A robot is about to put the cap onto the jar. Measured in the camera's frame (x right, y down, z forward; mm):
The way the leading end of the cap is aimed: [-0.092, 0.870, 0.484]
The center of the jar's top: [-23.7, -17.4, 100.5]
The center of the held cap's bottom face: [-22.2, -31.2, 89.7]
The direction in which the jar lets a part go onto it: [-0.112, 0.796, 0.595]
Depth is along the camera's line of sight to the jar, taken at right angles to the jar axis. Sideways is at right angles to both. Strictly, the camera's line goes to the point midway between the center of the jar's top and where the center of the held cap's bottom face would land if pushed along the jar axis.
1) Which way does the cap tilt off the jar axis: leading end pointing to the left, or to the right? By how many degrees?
0 deg

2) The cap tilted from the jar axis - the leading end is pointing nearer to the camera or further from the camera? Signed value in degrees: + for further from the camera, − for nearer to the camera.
-8

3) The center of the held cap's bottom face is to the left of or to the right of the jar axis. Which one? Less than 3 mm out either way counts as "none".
none

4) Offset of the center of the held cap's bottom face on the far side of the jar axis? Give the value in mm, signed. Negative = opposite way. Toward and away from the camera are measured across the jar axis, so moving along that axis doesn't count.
0
